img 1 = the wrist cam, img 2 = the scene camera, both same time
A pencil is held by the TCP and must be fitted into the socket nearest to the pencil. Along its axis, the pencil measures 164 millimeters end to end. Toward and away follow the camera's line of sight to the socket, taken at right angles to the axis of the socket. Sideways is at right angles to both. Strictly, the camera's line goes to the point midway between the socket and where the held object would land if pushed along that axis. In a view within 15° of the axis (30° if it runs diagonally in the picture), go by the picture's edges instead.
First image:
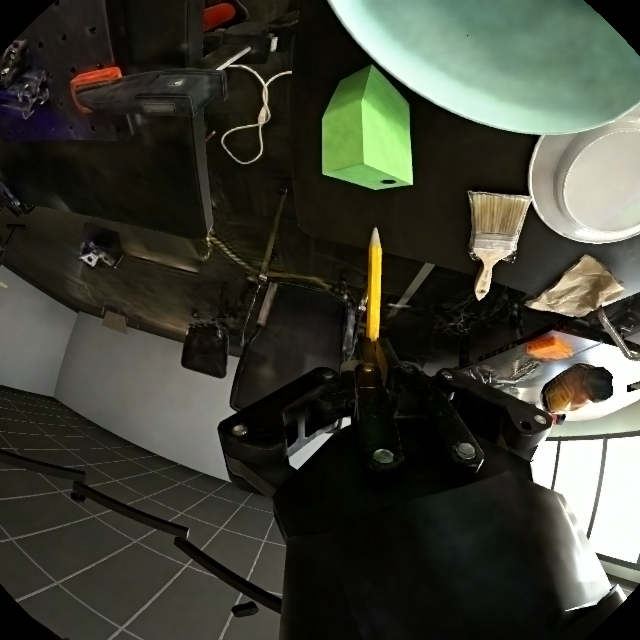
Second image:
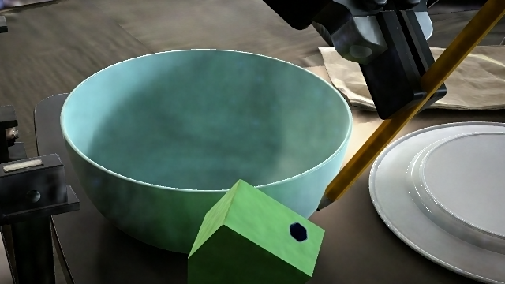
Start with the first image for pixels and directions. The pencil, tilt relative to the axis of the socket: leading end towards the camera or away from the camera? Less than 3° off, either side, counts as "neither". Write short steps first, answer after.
If it were straight, the pencil would be seen about 83° from end-on
It's seen about 78° from end-on
Its back end leans 83 - 78 = 5° towards the camera, so its leading end points away from the camera
Answer: away
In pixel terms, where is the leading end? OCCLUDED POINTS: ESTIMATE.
[375, 223]
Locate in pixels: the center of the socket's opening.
[388, 181]
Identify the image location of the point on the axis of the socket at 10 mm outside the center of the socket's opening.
[388, 197]
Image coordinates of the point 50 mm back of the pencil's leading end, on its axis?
[373, 307]
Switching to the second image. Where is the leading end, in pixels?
[316, 211]
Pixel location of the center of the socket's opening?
[298, 232]
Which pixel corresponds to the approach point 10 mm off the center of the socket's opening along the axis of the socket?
[309, 222]
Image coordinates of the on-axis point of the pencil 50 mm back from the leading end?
[375, 145]
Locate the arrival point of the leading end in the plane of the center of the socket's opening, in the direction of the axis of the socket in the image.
[286, 237]
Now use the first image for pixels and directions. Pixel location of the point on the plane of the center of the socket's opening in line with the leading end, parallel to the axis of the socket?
[374, 181]
